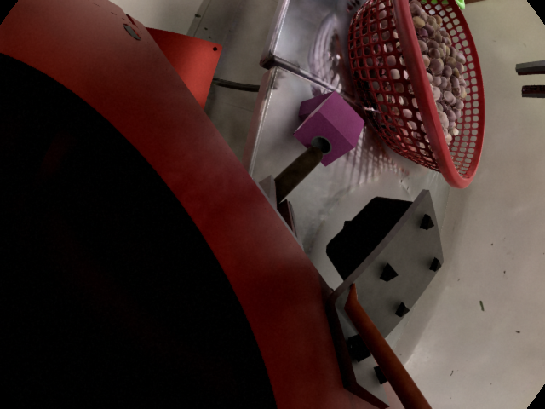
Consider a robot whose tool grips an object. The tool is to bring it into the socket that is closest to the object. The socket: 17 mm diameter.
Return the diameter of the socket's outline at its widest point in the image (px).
19 px

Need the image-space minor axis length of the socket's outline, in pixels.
15 px

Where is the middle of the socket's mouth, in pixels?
(321, 145)

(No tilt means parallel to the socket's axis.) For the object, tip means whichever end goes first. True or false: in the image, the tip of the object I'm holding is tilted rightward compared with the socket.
True

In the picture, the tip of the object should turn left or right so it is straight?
left

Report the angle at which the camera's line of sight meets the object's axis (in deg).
44.0°

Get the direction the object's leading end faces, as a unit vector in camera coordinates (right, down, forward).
[0.62, -0.62, 0.48]

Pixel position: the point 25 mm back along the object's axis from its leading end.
(300, 167)

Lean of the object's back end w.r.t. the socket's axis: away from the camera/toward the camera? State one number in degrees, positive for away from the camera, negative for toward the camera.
+3.2

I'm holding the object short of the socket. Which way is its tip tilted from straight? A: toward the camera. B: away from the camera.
A

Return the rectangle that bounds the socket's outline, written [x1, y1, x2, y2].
[312, 137, 330, 153]

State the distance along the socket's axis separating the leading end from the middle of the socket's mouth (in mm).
10 mm

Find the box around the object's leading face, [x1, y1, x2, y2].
[309, 145, 323, 160]

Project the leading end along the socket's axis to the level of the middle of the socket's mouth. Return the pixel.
(320, 147)

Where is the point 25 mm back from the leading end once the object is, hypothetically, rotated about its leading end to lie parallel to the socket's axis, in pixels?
(305, 169)

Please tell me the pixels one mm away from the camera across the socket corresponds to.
0.9

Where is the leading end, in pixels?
(316, 153)
